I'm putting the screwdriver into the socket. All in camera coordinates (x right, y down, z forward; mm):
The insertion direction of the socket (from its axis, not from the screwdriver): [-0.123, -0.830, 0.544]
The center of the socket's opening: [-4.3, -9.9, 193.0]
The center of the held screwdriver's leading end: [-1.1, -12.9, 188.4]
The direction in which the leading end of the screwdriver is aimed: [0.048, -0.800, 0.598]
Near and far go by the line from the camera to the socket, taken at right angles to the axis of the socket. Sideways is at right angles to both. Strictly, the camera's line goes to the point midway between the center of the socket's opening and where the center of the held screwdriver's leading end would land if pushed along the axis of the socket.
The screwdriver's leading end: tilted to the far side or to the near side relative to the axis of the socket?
far side
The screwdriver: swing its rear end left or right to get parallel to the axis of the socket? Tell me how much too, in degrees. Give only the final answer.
9 degrees right
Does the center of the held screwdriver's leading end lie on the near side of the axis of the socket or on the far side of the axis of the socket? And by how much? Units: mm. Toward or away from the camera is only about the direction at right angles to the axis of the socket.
5.3 mm to the near side
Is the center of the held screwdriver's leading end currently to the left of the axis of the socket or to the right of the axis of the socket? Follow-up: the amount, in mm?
3.6 mm right
